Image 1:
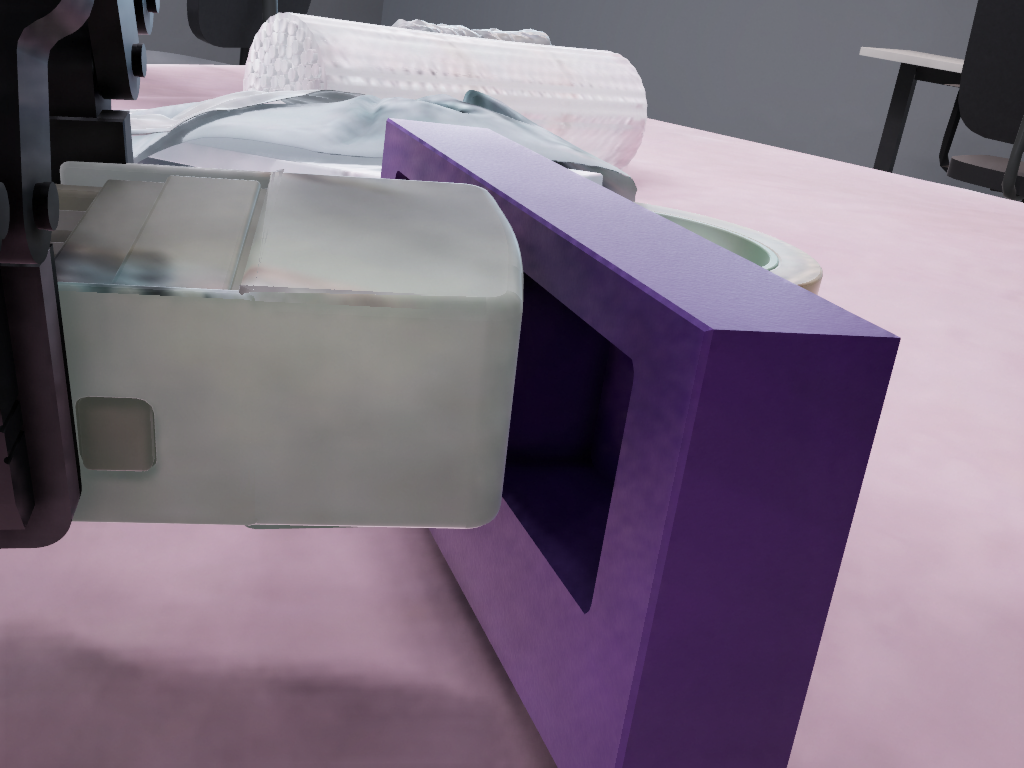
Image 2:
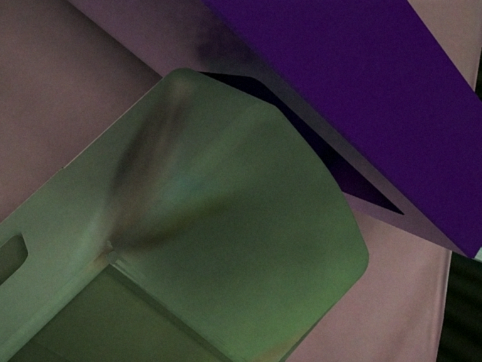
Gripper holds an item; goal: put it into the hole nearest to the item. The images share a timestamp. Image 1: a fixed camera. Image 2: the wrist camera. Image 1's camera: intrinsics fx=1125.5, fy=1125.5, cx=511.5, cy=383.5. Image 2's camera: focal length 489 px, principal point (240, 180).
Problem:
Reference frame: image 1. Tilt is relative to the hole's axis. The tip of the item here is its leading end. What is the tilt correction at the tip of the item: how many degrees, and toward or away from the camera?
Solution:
12.3° away from the camera
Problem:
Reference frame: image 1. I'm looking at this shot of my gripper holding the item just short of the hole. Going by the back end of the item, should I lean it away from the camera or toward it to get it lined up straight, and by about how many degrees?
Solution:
Toward the camera, 12.3°
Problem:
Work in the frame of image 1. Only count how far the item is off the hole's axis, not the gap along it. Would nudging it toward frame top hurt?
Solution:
Yes
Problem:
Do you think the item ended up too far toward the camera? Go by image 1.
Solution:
No
